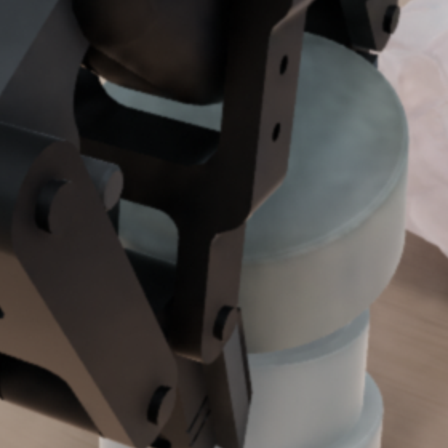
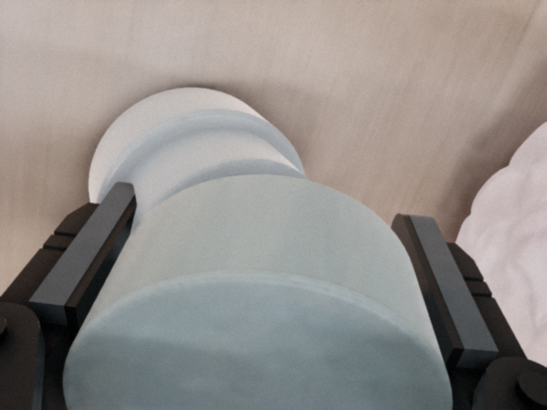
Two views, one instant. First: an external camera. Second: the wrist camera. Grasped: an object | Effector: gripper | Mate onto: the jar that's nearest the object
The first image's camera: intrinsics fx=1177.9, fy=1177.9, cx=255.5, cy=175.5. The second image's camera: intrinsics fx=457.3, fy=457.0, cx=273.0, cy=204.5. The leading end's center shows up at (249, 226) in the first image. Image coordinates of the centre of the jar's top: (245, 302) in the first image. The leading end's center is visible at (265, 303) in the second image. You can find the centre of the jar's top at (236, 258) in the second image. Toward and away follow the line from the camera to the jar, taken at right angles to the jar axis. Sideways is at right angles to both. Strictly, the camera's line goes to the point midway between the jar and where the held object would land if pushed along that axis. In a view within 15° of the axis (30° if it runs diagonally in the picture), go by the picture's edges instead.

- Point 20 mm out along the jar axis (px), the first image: (249, 198)
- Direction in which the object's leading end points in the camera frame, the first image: [0.06, 0.69, 0.72]
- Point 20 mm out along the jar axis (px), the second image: (275, 322)
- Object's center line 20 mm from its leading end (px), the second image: (256, 403)
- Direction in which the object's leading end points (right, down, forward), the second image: [0.05, -0.53, 0.84]
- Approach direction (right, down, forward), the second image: [-0.40, -0.46, 0.80]
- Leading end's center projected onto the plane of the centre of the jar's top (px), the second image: (237, 258)
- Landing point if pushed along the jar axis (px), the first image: (246, 302)
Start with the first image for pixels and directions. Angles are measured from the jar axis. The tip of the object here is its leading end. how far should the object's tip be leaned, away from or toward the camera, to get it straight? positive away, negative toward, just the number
-26°
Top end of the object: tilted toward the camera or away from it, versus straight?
Toward
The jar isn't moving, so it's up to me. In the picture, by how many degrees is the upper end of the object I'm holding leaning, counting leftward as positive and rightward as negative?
5°
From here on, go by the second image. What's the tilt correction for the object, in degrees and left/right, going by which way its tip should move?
25° left
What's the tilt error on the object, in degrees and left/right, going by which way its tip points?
25° right
